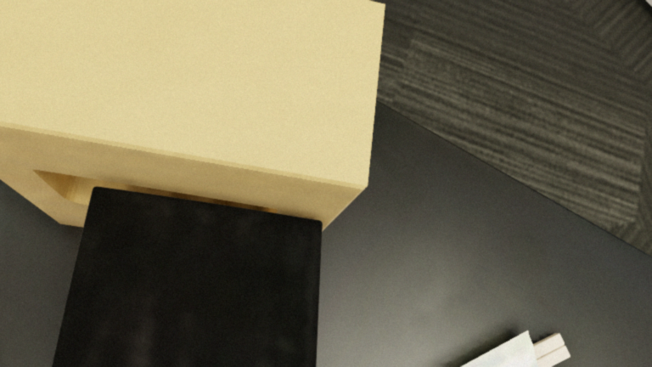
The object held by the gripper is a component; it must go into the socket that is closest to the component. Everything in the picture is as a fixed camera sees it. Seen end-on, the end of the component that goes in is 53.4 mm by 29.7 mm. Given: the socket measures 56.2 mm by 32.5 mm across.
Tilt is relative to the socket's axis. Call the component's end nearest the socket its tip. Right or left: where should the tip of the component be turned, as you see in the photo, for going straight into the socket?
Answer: right
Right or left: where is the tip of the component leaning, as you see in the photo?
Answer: left
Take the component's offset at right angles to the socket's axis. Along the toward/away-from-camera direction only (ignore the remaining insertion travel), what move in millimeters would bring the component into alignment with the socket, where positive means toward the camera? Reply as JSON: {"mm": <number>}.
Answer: {"mm": -4.1}
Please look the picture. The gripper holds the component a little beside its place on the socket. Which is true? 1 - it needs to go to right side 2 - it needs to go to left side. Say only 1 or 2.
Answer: 2
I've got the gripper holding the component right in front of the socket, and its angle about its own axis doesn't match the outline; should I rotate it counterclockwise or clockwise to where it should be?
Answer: Rotate it 5° counterclockwise.
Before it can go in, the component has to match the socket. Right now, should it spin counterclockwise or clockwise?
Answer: counterclockwise
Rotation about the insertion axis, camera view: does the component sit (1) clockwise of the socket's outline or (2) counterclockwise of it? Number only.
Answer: 1
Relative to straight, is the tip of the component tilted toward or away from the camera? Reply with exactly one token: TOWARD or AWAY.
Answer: AWAY
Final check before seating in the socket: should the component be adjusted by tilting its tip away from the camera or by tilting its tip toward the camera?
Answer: It should be adjusted by tilting its tip 7° toward the camera.
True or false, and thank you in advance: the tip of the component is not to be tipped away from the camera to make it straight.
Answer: True
